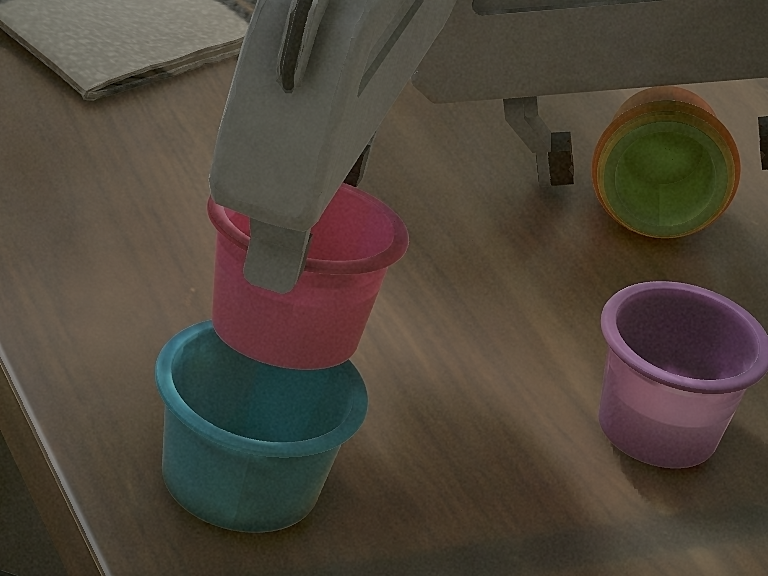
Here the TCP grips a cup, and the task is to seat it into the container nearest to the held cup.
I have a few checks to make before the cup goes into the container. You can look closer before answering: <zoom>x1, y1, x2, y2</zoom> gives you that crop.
<zoom>90, 160, 440, 510</zoom>
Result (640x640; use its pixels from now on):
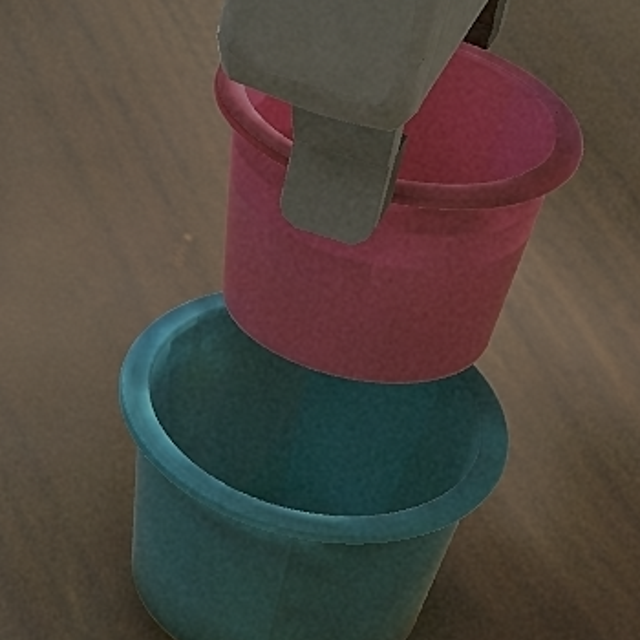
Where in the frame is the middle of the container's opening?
(316, 404)
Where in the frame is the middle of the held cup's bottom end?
(355, 315)
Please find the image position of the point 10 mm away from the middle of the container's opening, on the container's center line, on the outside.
(326, 363)
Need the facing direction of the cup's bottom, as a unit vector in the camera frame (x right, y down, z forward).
[-0.20, 0.87, 0.46]
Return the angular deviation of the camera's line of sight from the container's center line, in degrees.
52
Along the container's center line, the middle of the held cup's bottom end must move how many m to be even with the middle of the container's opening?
0.007 m
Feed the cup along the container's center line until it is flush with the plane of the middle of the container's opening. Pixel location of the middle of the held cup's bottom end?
(348, 344)
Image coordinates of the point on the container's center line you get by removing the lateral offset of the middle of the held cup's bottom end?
(323, 375)
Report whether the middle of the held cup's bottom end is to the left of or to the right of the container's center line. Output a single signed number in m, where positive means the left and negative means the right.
-0.003
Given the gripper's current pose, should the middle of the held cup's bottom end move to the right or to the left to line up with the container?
left
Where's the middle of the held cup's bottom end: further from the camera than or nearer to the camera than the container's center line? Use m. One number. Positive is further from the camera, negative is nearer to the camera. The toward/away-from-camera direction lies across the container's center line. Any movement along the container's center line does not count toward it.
0.021
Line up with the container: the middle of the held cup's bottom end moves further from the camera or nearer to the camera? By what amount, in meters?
0.021 m nearer
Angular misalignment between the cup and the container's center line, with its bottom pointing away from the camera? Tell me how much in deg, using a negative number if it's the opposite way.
-8
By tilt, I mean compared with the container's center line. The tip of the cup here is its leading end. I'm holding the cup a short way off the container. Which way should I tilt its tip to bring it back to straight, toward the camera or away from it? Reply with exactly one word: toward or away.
away
